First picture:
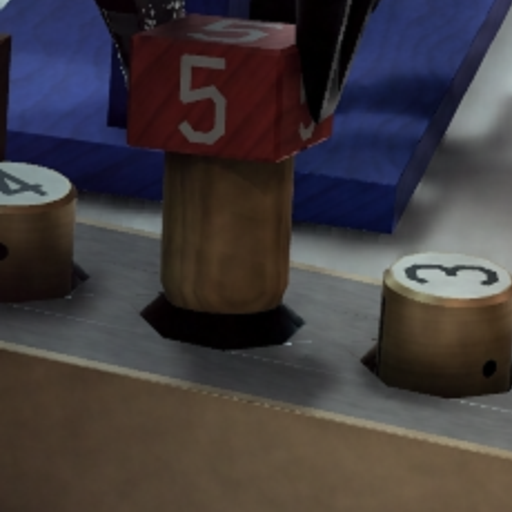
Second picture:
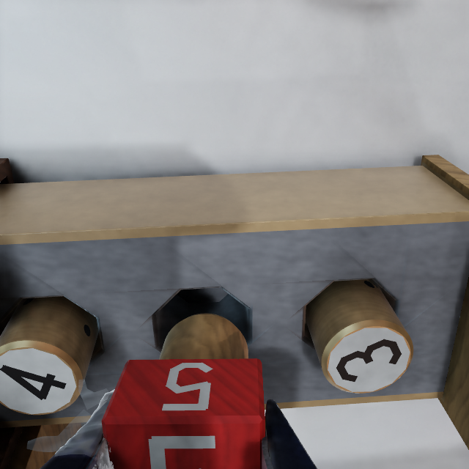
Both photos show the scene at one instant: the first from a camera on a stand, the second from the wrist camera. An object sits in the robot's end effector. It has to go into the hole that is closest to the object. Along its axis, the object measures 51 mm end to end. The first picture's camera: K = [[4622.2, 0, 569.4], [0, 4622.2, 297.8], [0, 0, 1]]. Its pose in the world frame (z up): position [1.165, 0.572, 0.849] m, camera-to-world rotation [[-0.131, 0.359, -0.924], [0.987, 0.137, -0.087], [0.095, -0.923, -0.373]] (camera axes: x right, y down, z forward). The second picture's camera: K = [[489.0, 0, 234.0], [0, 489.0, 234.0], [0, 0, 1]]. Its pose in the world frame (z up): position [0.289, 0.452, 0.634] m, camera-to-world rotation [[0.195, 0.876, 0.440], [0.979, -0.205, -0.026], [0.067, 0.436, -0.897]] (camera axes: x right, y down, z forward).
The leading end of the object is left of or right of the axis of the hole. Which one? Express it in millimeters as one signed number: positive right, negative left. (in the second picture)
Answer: 0.9
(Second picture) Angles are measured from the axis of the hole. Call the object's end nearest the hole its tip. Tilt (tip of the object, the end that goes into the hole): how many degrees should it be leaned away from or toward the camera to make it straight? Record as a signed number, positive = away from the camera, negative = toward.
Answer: -8°
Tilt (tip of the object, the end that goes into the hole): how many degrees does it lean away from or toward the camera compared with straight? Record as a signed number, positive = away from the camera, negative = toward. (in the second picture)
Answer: 8°
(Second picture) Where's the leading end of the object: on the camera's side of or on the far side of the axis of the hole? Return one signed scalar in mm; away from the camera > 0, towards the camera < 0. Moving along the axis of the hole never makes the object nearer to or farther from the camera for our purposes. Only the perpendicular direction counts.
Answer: 2.4
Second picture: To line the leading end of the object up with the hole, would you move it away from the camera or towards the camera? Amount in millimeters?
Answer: 2.4 mm towards
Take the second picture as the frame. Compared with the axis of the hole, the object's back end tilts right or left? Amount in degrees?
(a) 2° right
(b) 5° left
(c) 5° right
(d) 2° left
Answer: b
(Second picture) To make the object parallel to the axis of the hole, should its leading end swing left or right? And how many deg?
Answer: 5° left
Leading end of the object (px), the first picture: x=223, y=301
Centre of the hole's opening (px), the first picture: x=222, y=318
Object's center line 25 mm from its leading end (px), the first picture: x=228, y=169
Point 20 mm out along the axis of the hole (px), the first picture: x=229, y=219
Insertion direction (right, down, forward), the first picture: [-0.10, 0.92, 0.37]
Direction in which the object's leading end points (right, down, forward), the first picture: [-0.06, 0.97, 0.22]
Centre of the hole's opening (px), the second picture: x=203, y=329
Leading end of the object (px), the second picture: x=206, y=345
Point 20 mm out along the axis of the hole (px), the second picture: x=204, y=376
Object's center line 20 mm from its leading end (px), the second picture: x=200, y=387
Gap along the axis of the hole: 4.5 mm
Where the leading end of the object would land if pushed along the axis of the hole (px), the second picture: x=206, y=336
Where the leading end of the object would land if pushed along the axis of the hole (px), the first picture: x=221, y=323
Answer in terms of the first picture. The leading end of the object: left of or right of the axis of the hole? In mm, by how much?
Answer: 0.1 mm left
